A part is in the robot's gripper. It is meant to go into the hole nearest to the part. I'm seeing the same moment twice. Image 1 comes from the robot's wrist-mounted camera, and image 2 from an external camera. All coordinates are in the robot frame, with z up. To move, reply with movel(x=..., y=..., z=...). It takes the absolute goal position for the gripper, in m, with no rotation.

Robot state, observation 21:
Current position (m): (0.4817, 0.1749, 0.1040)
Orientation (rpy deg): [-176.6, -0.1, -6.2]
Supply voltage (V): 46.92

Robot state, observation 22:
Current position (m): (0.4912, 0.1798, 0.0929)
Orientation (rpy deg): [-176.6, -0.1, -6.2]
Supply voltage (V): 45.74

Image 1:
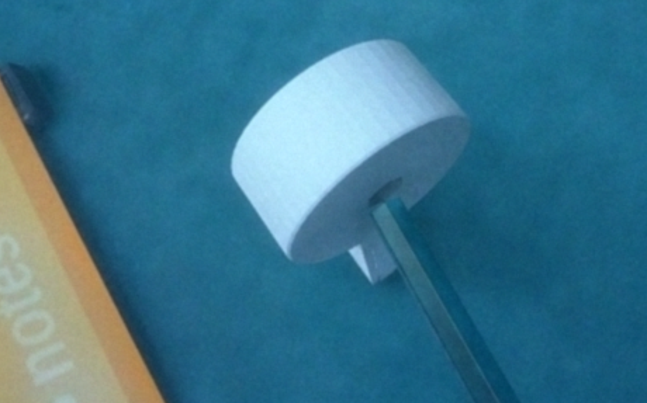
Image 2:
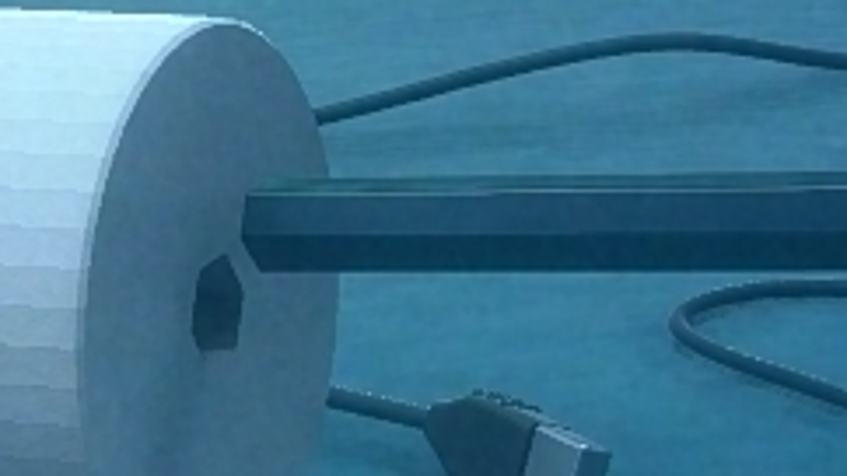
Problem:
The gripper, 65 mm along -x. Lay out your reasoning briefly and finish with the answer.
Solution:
Now at (0.4912, 0.1798, 0.0929)
Move by (-0.0650, 0.0000, 0.0000)
x: 0.4912 - 0.0650 = 0.4262
y: 0.1798 + 0.0000 = 0.1798
z: 0.0929 + 0.0000 = 0.0929
So: movel(x=0.4262, y=0.1798, z=0.0929)
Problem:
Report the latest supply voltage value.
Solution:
45.74 V
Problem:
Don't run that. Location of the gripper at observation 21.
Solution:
(0.4817, 0.1749, 0.1040)
